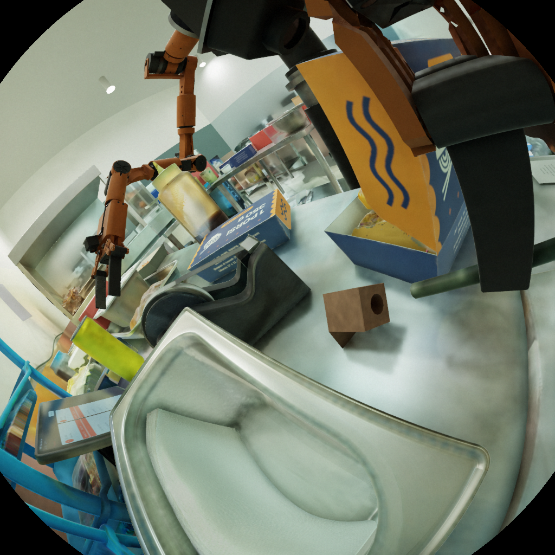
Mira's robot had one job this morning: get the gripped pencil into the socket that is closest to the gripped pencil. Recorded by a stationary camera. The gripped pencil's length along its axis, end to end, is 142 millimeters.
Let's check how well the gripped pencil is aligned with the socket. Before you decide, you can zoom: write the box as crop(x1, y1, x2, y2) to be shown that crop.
crop(310, 220, 470, 380)
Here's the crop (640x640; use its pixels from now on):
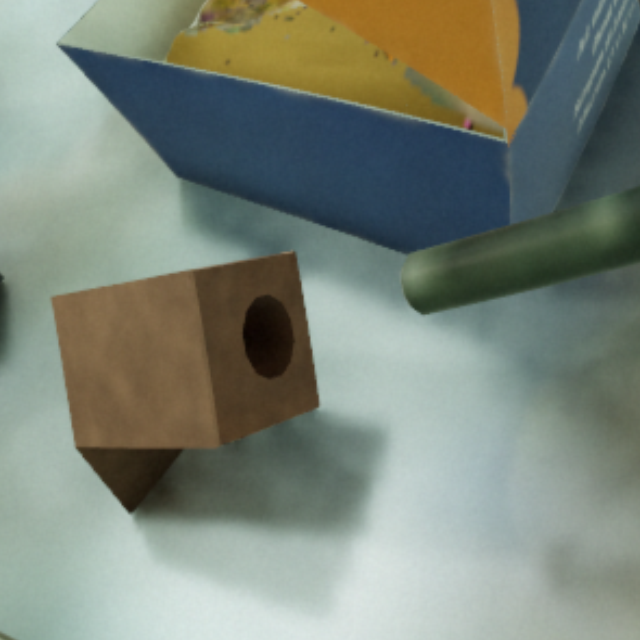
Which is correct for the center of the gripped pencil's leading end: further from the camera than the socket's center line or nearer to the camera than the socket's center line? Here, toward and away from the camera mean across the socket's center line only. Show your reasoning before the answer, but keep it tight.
Leading end at [413, 284], socket at [269, 336]
Gap along the axis ≈ 29.6 mm
Pushed straight in, it lands at [243, 312]
Its miss has a component of 22.8 px nearer to the camera
Scale that way ≈ 4.01 px/mm
Offset = 22.8 / 4.01 = 5.7 mm
Answer: Nearer
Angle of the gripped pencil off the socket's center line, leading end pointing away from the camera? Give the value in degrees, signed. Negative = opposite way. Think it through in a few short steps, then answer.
If it were straight, the gripped pencil would be seen about 62° from end-on
It's seen about 60° from end-on
Its rear end leans 62 - 60 = 2° nearer to the camera, so its leading end points further from the camera
Answer: 2
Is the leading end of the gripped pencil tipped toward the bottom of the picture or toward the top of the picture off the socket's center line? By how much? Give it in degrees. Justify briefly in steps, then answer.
Leading end at [413, 284]
20 mm back along its center line: [548, 250]
If it were straight, that would be at [552, 260]
The difference has a component of 10.6 px toward the top of the picture
At about 8.67 px/mm, that's 10.6 / 8.67 = 1.2 mm
Its rear end leans asin(1.2 / 20) = 3° that way, so its leading end points toward the bottom of the picture
Answer: 3° down
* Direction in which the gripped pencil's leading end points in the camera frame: [-0.43, 0.23, 0.87]
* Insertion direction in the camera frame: [-0.47, 0.18, 0.87]
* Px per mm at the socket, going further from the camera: 3.9
